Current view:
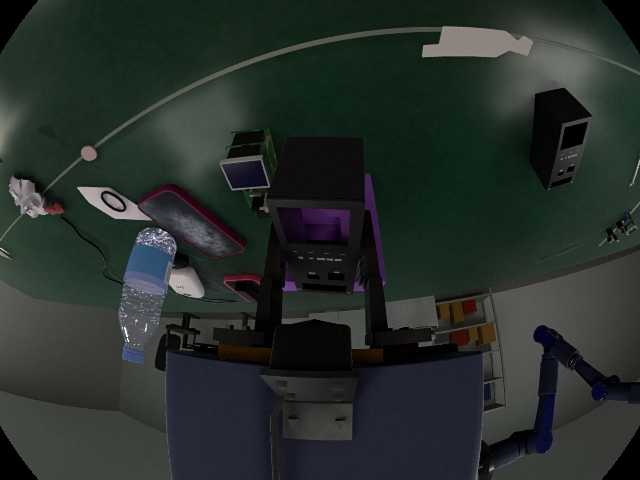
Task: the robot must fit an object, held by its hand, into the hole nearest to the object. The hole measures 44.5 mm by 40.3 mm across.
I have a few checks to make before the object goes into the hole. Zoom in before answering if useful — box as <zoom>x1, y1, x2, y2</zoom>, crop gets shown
<zoom>140, 80, 440, 380</zoom>
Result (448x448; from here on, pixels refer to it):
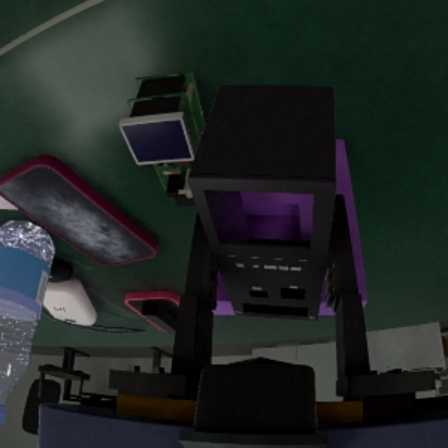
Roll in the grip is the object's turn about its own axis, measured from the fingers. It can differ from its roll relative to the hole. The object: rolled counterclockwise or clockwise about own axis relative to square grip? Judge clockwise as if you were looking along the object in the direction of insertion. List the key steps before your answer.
Across its leading end, its midline runs from x=241, y=275 to x=319, y=280
Square in the fingers, that would run from x=240, y=278 to x=319, y=277
So it's rolled about 5° clockwise
Answer: Clockwise
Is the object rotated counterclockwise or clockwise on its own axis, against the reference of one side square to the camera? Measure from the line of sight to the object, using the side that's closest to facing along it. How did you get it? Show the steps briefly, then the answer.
Across its leading end, its midline runs from x=241, y=275 to x=319, y=280
Square to the camera, that would run from x=240, y=280 to x=319, y=275
So it's rolled about 9° clockwise
Answer: Clockwise
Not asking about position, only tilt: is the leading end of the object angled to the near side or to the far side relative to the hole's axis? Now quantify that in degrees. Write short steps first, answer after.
If it were straight, the object would be seen about 24° from end-on
It's seen about 27° from end-on
Its back end leans 27 - 24 = 3° to the far side, so its leading end points to the near side
Answer: 3° to the near side
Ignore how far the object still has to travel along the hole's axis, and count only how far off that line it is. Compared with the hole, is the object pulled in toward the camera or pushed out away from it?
Pulled in
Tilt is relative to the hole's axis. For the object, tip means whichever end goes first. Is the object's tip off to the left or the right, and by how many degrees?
The right, 6°
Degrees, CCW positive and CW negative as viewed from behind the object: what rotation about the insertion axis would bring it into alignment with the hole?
6°
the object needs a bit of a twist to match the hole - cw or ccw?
ccw
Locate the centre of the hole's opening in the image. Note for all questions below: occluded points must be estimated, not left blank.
x=263, y=237
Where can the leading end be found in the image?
x=280, y=278
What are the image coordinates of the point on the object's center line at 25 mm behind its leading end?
x=278, y=252
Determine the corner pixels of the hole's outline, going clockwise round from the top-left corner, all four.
x=228, y=203, x=299, y=204, x=302, y=275, x=224, y=274
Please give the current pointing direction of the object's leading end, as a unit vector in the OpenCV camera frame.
[0.06, 0.55, 0.83]
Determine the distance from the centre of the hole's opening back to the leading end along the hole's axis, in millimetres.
4.8
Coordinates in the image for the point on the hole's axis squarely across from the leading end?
x=263, y=232
